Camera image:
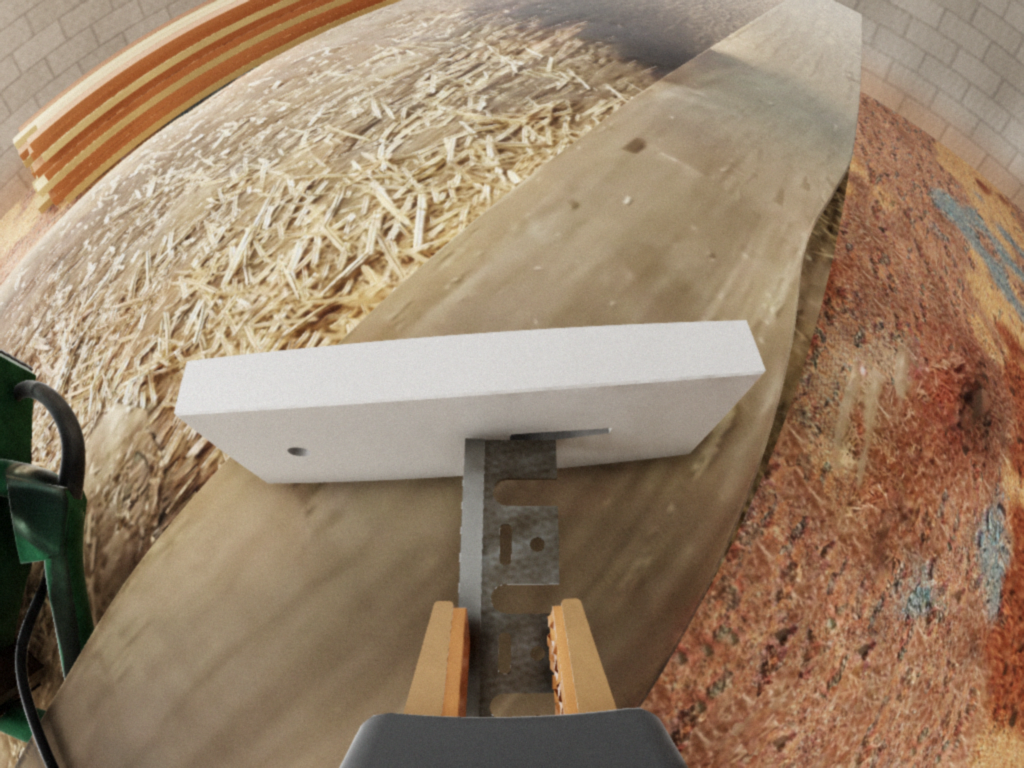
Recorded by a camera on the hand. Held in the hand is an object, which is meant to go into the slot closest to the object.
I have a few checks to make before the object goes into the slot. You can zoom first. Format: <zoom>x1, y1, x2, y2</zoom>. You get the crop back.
<zoom>310, 320, 730, 740</zoom>
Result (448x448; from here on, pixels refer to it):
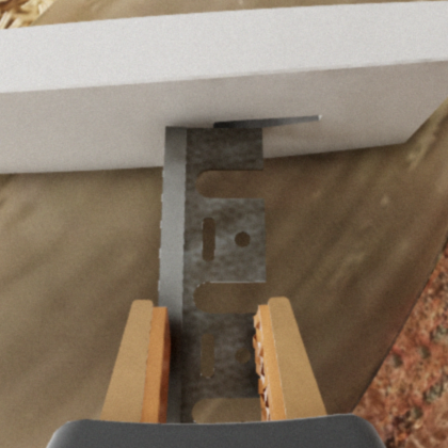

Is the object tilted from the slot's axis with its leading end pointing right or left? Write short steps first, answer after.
Leading end at (213, 128)
50 mm back along its center line: (211, 330)
If it were straight, that would be at (232, 329)
The difference has a component of 20.2 px left
At about 4.42 px/mm, that's 20.2 / 4.42 = 4.6 mm
Its back end leans asin(4.6 / 50) = 5° that way, so its leading end points right
So: right

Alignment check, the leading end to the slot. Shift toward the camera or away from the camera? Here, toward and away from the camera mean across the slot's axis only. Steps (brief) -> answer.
Leading end at (213, 128), slot at (267, 123)
Gap along the axis ≈ 2.6 mm
Pushed straight in, it lands at (212, 119)
Its miss has a component of 10.1 px toward the camera
Scale that way ≈ 1.43 px/mm
Offset = 10.1 / 1.43 = 7.1 mm
So: away

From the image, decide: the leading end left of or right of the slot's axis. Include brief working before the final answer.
Leading end at (213, 128), slot at (267, 123)
Gap along the axis ≈ 2.6 mm
Pushed straight in, it lands at (212, 119)
Its miss has a component of 54.1 px left
Scale that way ≈ 3.82 px/mm
Offset = 54.1 / 3.82 = 14.2 mm
So: left

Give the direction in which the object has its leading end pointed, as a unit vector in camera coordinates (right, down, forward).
[0.01, -0.88, 0.48]

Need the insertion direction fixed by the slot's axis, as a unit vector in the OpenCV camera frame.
[-0.09, -0.88, 0.48]

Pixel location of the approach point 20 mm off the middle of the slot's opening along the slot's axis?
(277, 195)
